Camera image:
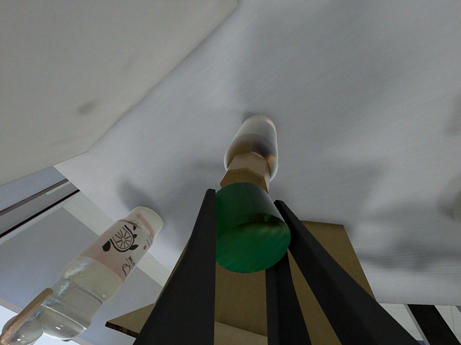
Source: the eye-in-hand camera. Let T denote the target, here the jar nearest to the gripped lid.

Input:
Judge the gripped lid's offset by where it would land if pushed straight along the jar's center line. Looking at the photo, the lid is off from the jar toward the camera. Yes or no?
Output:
No

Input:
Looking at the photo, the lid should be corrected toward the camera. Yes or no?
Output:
Yes

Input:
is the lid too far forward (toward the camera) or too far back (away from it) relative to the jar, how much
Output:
too far back, 4.4 mm

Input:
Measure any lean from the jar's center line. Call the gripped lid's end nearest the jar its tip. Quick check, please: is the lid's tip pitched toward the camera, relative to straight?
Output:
No

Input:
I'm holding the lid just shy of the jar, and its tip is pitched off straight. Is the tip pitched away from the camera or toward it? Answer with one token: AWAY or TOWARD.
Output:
AWAY

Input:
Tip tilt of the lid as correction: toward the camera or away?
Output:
As correction, the tip should be tilted 10° toward the camera.

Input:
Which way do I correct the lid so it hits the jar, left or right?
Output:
left

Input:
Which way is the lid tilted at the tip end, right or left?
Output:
Left
